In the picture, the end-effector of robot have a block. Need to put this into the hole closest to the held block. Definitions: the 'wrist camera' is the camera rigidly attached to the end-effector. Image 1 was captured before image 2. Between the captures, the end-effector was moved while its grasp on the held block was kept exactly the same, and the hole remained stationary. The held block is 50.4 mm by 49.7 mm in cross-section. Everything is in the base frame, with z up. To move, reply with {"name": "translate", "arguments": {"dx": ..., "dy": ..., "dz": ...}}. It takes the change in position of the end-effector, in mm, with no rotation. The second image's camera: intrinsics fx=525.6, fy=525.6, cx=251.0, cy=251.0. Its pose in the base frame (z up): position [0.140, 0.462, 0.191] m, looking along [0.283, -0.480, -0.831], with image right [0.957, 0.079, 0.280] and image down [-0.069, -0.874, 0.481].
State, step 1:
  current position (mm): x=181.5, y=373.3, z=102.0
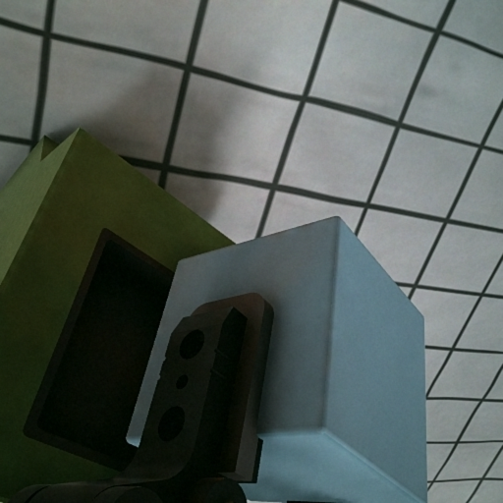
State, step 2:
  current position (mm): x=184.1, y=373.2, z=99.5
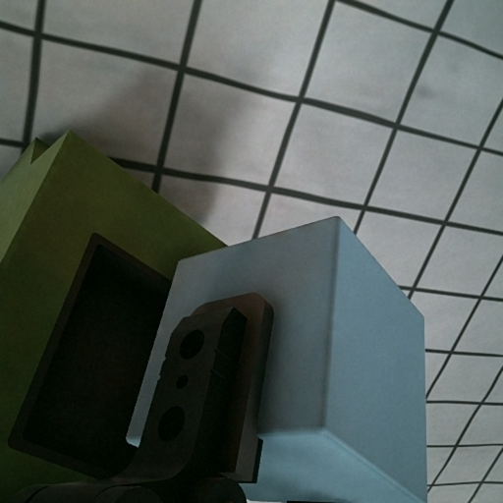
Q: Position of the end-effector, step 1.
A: x=181.5, y=373.3, z=102.0
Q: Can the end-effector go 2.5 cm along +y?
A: {"name": "translate", "arguments": {"dx": 0.0, "dy": 25.0, "dz": 0.0}}
